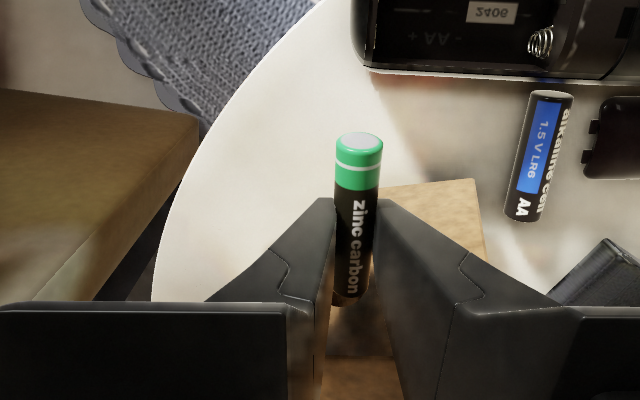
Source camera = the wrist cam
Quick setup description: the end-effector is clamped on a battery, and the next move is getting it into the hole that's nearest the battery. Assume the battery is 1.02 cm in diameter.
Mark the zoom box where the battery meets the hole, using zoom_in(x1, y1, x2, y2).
zoom_in(260, 180, 430, 350)
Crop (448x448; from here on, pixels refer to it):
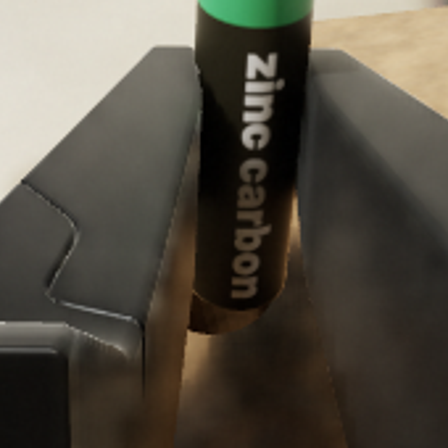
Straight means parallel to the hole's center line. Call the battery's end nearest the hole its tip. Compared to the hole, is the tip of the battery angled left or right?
Left.
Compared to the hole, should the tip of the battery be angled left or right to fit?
Right.
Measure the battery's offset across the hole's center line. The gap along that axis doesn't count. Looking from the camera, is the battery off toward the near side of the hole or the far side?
Near side
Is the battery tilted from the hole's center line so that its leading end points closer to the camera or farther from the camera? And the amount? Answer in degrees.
farther, 9 deg
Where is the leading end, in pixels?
(234, 285)
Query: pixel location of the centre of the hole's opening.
(221, 298)
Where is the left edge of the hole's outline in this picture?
(170, 311)
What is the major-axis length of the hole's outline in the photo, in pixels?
104 px
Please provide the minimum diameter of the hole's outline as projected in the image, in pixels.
66 px
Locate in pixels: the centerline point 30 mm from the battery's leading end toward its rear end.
(252, 41)
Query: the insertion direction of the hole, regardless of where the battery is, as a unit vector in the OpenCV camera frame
[0.23, 0.87, 0.43]
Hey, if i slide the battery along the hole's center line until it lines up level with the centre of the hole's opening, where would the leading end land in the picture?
(240, 307)
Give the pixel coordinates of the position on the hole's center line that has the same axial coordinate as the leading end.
(215, 276)
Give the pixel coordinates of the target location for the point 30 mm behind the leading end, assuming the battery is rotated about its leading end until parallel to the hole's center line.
(169, 29)
